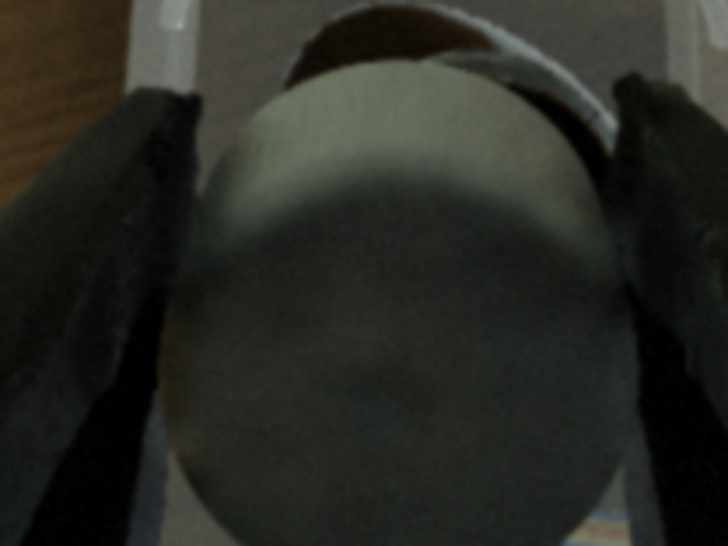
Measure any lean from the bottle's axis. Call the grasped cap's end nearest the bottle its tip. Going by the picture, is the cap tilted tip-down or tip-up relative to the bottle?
tip-up
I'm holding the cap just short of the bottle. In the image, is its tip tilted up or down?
Up
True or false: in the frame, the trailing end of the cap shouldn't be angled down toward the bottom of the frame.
True
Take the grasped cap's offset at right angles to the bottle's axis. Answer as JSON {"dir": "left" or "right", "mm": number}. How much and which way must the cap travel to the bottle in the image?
{"dir": "right", "mm": 8}
